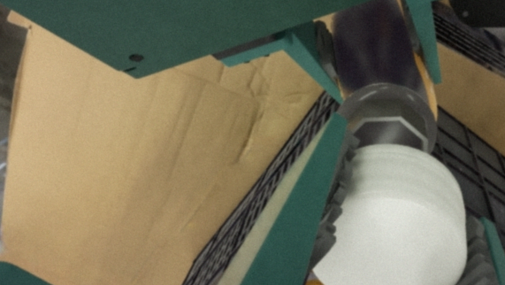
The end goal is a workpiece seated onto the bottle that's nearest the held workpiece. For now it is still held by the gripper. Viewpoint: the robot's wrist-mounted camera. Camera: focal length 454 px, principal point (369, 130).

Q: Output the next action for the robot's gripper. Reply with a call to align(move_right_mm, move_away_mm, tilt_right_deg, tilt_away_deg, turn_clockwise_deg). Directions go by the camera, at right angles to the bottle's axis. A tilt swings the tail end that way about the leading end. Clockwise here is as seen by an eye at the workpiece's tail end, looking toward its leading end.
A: align(-2.0, 7.2, 4, -3, 0)

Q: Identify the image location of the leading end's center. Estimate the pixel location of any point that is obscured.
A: (390, 204)

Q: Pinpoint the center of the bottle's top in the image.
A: (384, 156)

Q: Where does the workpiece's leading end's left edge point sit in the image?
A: (319, 199)

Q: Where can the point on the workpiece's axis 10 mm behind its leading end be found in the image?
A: (387, 230)

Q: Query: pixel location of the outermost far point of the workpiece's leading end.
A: (389, 257)

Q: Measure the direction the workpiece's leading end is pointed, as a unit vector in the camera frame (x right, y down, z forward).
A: [0.11, -0.49, 0.87]

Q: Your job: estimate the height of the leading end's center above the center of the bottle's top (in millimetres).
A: 37

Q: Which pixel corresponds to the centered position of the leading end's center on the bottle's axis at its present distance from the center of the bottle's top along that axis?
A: (382, 226)

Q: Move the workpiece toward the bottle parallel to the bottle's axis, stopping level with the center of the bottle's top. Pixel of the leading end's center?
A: (390, 138)
